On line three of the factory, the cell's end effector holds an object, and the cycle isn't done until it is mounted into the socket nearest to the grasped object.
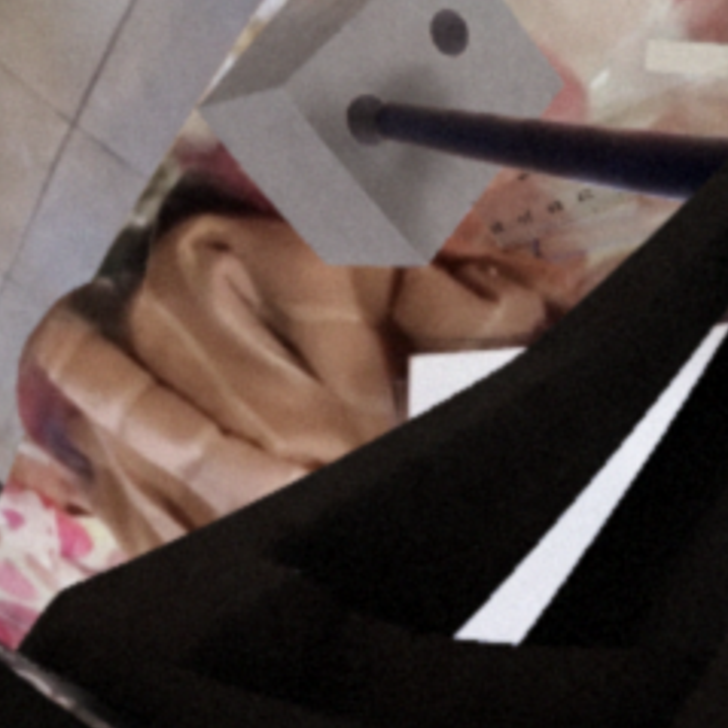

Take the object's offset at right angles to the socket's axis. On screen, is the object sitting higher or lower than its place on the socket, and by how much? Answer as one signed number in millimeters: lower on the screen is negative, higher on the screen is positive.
-1 mm
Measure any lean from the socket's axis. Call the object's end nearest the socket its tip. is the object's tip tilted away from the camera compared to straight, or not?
yes
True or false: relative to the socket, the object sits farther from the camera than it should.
True
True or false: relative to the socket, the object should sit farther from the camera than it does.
False
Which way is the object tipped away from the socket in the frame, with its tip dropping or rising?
rising
